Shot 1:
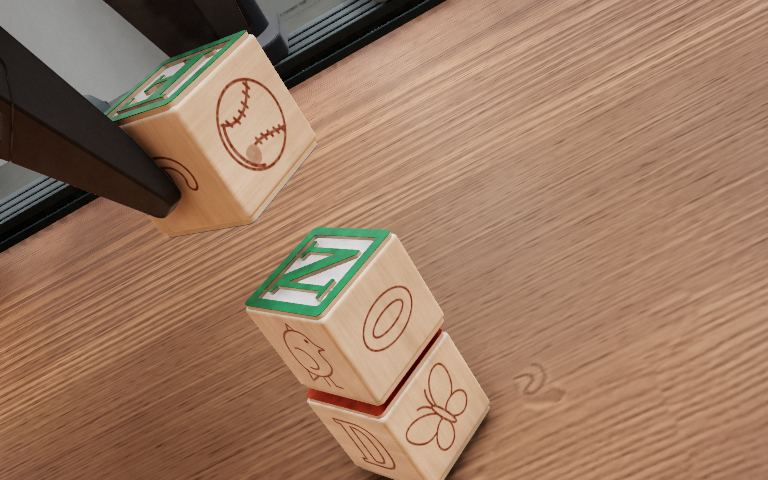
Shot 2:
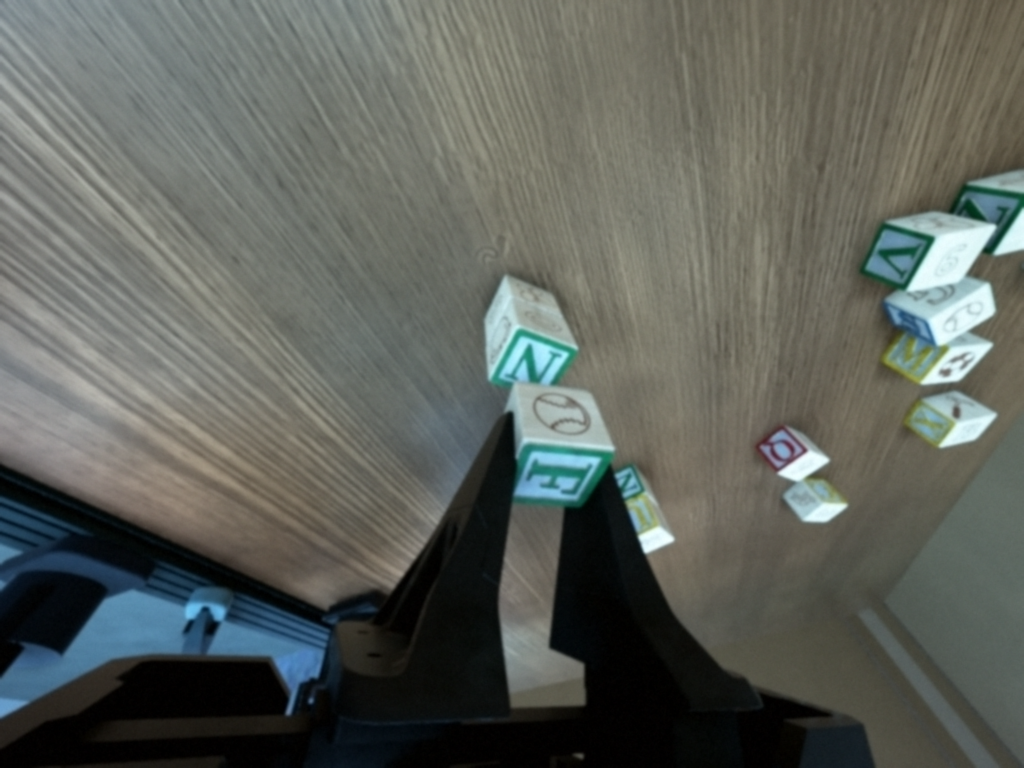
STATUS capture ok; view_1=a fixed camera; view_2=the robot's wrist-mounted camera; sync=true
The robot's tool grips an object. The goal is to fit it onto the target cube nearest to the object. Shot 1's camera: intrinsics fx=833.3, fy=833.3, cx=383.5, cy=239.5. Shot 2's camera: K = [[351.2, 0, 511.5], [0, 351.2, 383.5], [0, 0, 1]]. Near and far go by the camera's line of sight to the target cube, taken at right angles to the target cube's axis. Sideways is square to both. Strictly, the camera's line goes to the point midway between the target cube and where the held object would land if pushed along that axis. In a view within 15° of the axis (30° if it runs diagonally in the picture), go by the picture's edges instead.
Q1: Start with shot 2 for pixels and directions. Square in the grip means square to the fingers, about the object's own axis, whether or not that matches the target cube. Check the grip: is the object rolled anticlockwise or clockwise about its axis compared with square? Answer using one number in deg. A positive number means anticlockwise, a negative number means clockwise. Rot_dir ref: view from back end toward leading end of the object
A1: +12.0
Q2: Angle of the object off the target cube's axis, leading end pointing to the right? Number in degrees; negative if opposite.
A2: +0.6
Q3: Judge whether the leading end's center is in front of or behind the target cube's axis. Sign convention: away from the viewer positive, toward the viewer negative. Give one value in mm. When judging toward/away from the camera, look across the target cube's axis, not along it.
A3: +4.6
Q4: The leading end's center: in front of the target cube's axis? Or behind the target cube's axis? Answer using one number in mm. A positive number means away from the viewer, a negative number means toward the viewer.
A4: +4.6
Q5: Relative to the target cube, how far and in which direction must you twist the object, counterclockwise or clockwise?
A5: Twist it 11.3° clockwise.
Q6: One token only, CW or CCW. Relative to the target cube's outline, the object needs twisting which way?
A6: CW
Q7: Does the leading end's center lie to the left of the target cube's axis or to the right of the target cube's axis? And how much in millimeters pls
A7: left, 1.7 mm
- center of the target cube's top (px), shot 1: [316, 267]
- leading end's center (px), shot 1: [243, 190]
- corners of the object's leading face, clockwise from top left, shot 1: [234, 162], [320, 142], [253, 224], [165, 239]
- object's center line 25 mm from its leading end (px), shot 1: [178, 98]
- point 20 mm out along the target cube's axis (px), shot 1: [271, 202]
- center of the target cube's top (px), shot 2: [533, 366]
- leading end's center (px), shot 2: [541, 414]
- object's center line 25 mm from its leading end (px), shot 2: [553, 467]
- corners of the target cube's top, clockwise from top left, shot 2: [517, 327], [579, 350], [546, 399], [489, 382]
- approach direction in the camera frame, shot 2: [-0.11, -0.61, 0.78]
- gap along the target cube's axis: 24.9 mm
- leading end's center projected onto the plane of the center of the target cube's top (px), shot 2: [531, 375]
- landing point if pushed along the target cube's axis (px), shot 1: [299, 271]
